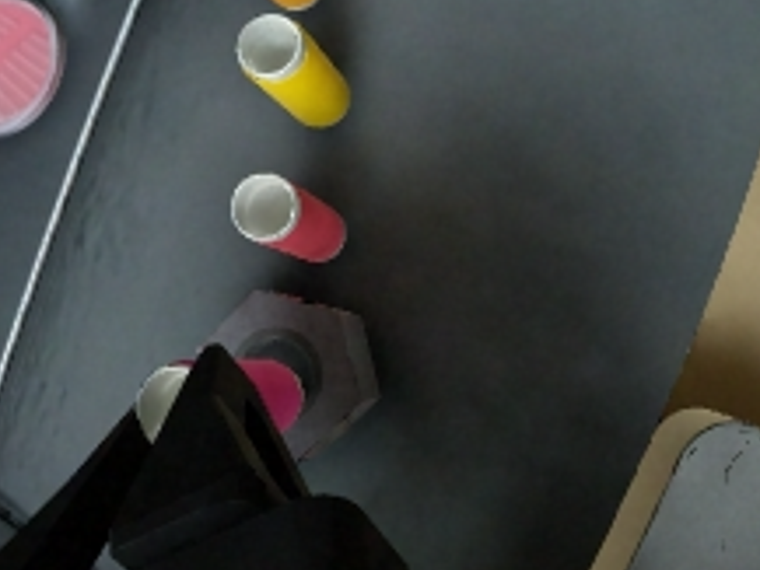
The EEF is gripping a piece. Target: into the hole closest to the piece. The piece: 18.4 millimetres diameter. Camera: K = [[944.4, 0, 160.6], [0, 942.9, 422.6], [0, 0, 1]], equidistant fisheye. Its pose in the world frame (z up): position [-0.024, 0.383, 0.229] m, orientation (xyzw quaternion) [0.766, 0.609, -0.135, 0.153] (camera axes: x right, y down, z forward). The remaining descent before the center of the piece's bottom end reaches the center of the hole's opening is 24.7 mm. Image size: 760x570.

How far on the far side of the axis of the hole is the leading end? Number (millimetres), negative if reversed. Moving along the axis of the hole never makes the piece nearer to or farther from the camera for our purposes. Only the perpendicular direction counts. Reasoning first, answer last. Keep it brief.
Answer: Leading end at (270, 396), hole at (275, 375)
Gap along the axis ≈ 24.7 mm
Pushed straight in, it lands at (296, 392)
Its miss has a component of 18.8 px nearer to the camera
Scale that way ≈ 3.56 px/mm
Offset = 18.8 / 3.56 = 5.3 mm
Answer: -5.3
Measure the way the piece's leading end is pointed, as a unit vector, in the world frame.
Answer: [0.01, 0.03, -1.00]
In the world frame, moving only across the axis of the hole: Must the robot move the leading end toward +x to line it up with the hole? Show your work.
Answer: Move toward the bottom of the picture ≈ -5.3 mm, along [0.99, -0.11, 0.00]
Move further from the camera ≈ 5.3 mm, along [-0.11, -0.99, 0.00]
x: -5.3 × 0.99 + 5.3 × -0.11 = -5.8 mm
Answer: No
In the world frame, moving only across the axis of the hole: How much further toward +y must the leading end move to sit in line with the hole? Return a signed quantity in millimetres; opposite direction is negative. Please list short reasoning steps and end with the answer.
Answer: Move toward the bottom of the picture ≈ -5.3 mm, along [0.99, -0.11, 0.00]
Move further from the camera ≈ 5.3 mm, along [-0.11, -0.99, 0.00]
y: -5.3 × -0.11 + 5.3 × -0.99 = -4.7 mm
Answer: -4.7
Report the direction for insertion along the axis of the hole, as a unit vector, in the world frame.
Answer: [0.00, 0.00, -1.00]
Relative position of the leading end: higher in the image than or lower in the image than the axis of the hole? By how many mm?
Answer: 5.3 mm lower
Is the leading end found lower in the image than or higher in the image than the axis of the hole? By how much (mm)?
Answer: 5.3 mm lower
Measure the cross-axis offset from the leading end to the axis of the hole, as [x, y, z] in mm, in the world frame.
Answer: [-5.9, -4.6, 0.0]
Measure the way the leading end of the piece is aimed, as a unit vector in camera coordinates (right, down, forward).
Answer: [0.42, -0.07, 0.90]
